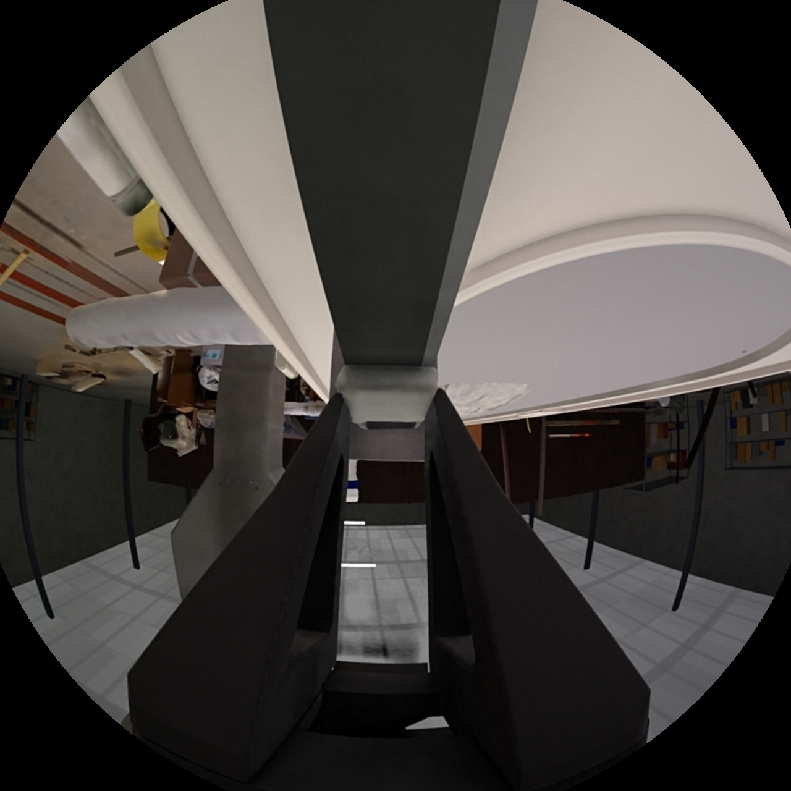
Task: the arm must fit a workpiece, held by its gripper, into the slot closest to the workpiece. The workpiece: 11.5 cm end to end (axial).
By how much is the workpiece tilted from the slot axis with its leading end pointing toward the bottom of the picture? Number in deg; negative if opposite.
11.8
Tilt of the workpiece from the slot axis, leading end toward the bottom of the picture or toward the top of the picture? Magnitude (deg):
Down, 11.8°
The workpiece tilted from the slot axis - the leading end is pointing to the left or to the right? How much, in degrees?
Left, 1.4°
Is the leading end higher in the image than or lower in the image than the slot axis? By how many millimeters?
Lower, 0.3 mm
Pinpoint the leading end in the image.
(388, 414)
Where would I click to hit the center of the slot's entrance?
(390, 418)
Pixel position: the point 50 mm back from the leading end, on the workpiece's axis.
(390, 313)
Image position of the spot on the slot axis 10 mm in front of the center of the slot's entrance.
(389, 416)
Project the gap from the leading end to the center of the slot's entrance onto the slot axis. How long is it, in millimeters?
Hard to tell from nearly end-on: about 20 to 32 mm. A look from the side would settle it.
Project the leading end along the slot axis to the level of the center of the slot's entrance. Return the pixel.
(389, 419)
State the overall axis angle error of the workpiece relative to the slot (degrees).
11.9°
